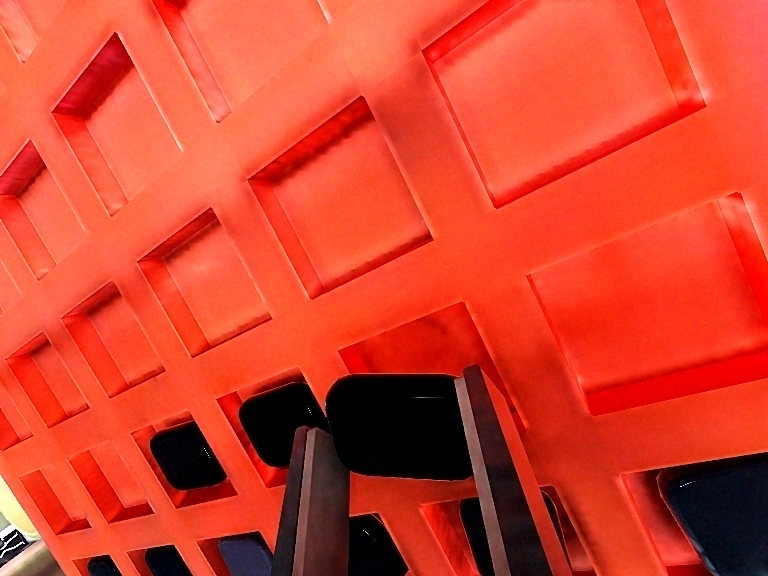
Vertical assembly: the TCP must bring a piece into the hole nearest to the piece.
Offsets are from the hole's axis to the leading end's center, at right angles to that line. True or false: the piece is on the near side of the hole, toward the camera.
True
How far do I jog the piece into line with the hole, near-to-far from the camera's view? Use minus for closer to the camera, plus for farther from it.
+2.0 mm
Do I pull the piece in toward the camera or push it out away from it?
Push it out away from the camera, 2.0 mm.
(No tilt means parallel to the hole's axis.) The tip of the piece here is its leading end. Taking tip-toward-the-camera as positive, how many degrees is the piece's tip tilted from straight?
7 degrees
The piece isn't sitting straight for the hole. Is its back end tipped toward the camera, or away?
Away
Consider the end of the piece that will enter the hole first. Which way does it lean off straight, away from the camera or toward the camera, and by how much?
Toward the camera, 7°
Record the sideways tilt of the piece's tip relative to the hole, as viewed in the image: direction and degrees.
Left, 12°
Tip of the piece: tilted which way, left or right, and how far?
12° to the left
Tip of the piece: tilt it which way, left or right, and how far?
12° to the right
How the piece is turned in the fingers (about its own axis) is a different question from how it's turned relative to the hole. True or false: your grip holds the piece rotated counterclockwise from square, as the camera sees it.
False
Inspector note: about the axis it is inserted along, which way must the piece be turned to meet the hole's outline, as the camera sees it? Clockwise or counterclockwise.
counterclockwise
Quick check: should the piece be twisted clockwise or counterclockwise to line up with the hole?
counterclockwise
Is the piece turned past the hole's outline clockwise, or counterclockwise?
clockwise
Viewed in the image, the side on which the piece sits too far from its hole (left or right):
Left
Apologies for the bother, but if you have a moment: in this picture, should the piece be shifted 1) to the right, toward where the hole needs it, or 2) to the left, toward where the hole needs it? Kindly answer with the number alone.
1
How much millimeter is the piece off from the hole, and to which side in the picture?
2.5 mm to the left
